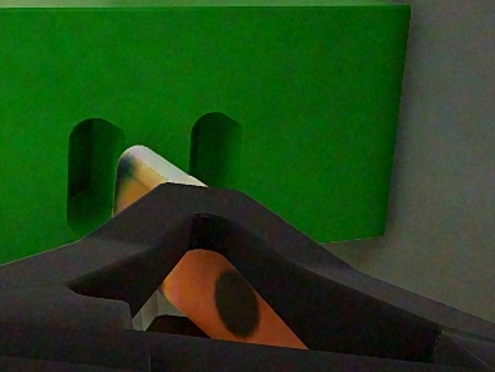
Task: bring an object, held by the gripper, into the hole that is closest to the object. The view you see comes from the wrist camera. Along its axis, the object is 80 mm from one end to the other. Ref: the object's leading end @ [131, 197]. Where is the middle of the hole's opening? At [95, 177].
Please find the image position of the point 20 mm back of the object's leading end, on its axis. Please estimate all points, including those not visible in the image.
[196, 247]
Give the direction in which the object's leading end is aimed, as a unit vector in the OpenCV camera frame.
[-0.56, -0.36, 0.75]
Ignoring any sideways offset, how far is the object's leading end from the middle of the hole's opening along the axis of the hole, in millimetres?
15.2 mm
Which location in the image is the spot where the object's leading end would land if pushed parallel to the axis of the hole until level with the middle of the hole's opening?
[106, 172]
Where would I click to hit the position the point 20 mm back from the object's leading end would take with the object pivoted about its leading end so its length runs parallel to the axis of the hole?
[172, 237]
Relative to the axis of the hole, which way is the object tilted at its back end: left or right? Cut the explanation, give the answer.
Right
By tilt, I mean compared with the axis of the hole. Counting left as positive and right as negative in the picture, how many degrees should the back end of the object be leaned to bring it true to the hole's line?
14°
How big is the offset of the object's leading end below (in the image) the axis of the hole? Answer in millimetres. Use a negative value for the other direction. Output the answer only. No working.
-0.8
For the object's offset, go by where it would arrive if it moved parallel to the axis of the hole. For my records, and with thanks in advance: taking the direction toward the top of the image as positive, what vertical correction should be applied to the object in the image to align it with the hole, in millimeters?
-0.8 mm
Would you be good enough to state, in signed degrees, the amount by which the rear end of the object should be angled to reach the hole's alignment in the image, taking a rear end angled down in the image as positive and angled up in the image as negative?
-8°
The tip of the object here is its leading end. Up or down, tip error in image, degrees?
Up 8°
